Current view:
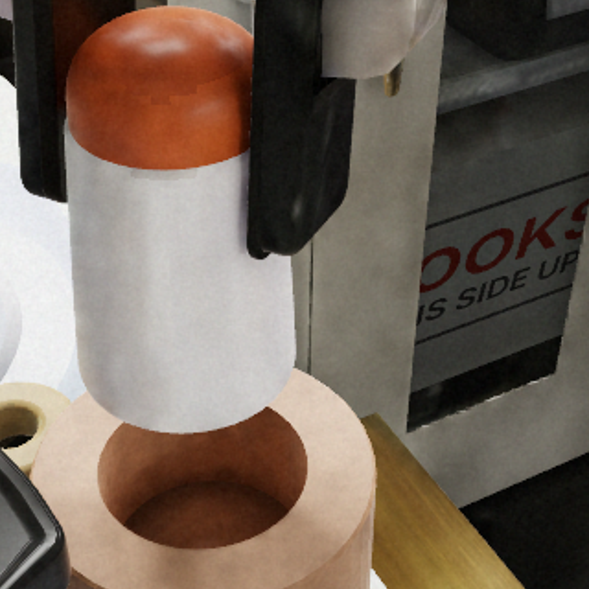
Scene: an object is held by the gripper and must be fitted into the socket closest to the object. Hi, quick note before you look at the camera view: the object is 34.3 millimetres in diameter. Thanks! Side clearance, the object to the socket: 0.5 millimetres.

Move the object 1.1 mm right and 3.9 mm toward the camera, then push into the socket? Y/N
Yes. It's already straight, so go ahead.

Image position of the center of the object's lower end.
x=187, y=363

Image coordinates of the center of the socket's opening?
x=202, y=465

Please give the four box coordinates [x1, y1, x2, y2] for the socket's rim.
[97, 392, 307, 549]

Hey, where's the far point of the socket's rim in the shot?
x=196, y=392

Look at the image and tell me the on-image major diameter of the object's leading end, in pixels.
212

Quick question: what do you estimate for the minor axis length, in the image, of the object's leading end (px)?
142

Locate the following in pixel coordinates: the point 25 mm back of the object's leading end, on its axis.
x=179, y=236

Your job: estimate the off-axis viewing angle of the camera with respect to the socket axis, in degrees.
43

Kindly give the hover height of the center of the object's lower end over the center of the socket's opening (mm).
19.7

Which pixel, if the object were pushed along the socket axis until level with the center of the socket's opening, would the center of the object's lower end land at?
x=194, y=449
